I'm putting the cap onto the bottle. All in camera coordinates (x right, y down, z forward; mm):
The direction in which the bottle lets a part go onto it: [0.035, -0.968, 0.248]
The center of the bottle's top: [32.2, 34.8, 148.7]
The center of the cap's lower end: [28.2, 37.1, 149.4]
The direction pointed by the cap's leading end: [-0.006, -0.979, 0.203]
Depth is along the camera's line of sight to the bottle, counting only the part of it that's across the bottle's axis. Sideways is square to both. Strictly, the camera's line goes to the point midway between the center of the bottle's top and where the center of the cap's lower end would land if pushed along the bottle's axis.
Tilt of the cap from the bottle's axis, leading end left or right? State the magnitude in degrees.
Left, 2°

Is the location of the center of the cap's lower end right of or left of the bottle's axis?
Left

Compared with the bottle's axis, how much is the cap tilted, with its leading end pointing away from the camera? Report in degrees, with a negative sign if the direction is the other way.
-3
